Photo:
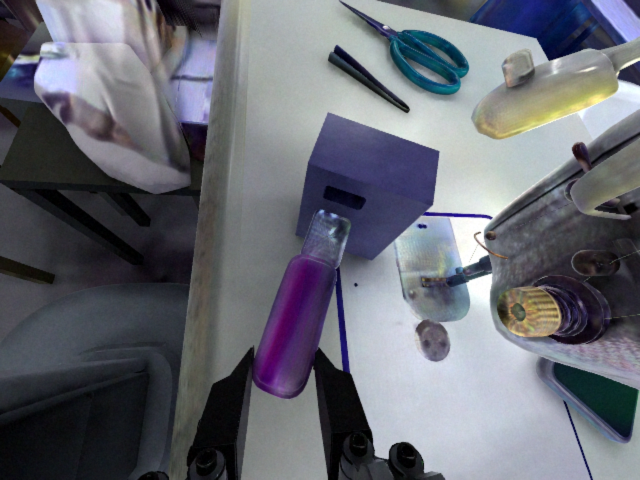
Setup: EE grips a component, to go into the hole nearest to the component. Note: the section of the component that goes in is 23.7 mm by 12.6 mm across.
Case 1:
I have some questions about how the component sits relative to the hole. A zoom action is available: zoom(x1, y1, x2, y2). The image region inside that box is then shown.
zoom(220, 130, 470, 380)
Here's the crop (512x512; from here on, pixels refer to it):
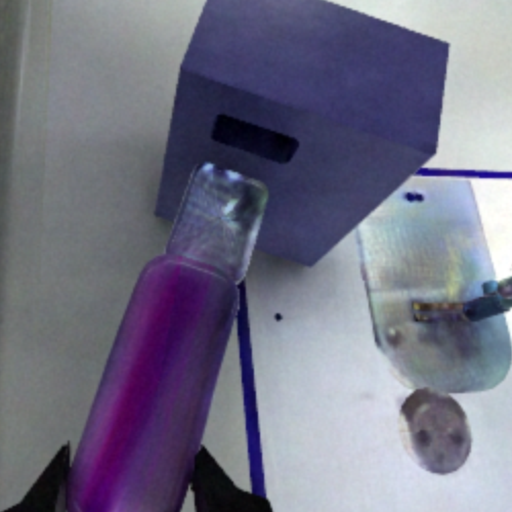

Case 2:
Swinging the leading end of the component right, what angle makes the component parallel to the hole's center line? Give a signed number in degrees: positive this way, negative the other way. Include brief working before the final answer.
Leading end at (232, 177)
50 mm back along its center line: (180, 336)
If it were straight, that would be at (183, 335)
The difference has a component of 2.5 px left
At about 3.76 px/mm, that's 2.5 / 3.76 = 0.7 mm
Its rear end leans asin(0.7 / 50) = 1° that way, so its leading end points right
=> -1

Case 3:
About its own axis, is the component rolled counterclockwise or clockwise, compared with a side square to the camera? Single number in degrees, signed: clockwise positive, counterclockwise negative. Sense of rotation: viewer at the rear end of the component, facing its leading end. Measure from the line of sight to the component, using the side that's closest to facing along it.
4

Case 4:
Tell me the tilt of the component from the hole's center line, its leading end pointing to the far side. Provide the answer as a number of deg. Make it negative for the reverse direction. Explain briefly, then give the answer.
If it were straight, the component would be seen about 60° from end-on
It's seen about 64° from end-on
Its rear end leans 64 - 60 = 4° to the far side, so its leading end points to the near side
=> -4

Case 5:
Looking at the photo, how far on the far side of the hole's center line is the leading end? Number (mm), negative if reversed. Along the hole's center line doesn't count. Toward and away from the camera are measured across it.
10.6

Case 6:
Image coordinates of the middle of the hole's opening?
(253, 139)

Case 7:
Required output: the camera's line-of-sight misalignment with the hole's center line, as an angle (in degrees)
56

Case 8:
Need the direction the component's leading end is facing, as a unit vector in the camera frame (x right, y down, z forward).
[0.29, -0.89, 0.35]

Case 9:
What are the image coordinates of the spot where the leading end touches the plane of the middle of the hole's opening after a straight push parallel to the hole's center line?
(238, 156)

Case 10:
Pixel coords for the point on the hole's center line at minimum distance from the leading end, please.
(246, 162)

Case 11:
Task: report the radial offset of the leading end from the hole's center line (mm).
11.0
